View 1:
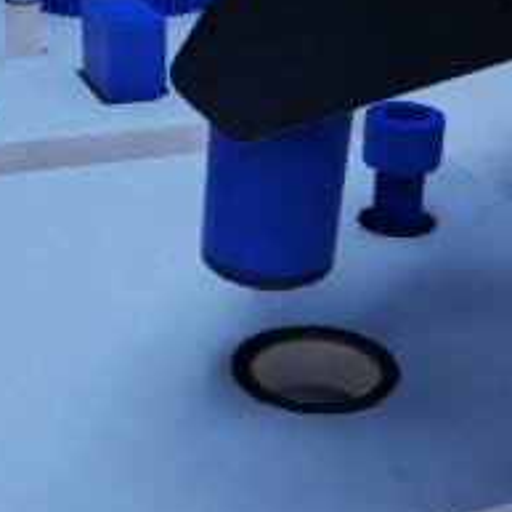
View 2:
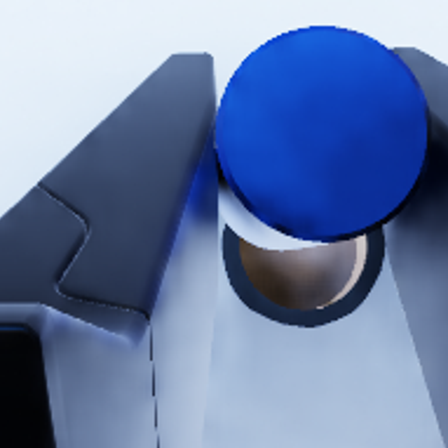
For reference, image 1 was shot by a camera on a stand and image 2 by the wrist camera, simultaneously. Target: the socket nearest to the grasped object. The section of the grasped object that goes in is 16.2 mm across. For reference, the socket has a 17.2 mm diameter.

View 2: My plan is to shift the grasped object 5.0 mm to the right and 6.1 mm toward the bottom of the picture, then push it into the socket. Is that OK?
Not yet. Tilt the grasped object's rear end 3° to the right and 4° toward the top of the picture, pivoting on its leading end. Then make that move, and guide it straight in.
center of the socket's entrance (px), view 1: [316, 367]
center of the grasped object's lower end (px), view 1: [267, 257]
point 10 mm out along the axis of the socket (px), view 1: [320, 299]
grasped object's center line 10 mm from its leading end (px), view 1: [274, 183]
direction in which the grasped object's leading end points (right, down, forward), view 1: [-0.10, 0.86, 0.50]
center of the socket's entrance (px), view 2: [304, 245]
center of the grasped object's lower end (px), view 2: [281, 181]
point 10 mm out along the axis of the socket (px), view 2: [315, 239]
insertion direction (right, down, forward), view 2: [-0.10, 0.27, 0.96]
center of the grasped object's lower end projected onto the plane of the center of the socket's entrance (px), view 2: [266, 199]
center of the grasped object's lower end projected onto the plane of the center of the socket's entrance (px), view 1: [262, 380]
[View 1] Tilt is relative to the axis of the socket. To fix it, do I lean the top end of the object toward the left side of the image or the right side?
Left side
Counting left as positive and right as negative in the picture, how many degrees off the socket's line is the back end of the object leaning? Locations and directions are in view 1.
-3°
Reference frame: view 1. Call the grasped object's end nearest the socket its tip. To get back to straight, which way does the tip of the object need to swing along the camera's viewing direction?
Toward the camera
